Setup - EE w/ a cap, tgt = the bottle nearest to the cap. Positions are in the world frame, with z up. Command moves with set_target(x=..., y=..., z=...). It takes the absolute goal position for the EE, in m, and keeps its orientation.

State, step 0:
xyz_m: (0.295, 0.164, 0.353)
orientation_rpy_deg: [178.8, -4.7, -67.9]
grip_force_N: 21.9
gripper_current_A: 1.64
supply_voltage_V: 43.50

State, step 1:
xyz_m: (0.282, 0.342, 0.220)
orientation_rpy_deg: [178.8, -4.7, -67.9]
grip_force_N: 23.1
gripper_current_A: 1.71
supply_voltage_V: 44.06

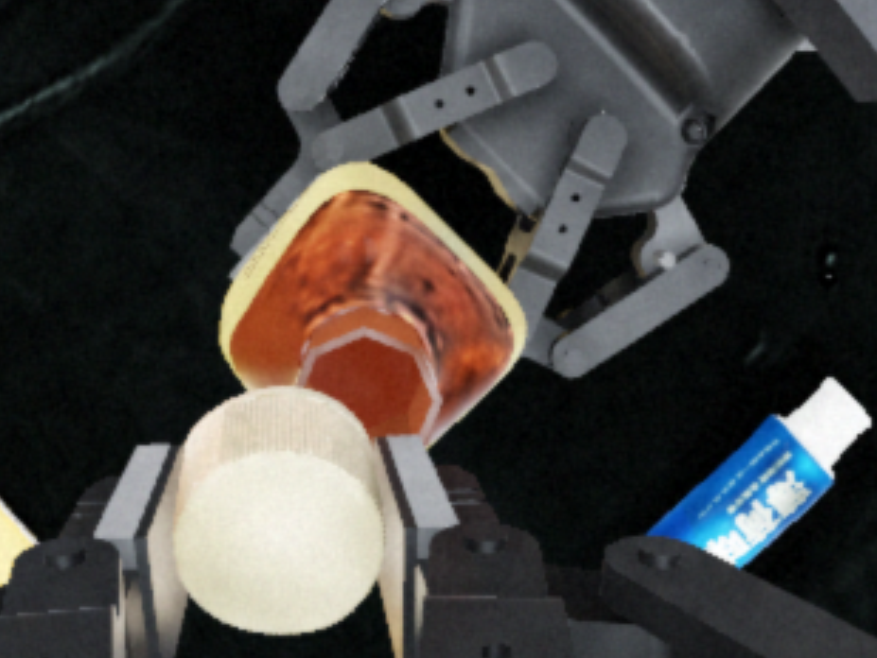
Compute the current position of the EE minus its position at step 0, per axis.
(-0.013, 0.178, -0.133)
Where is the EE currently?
(0.282, 0.342, 0.220)
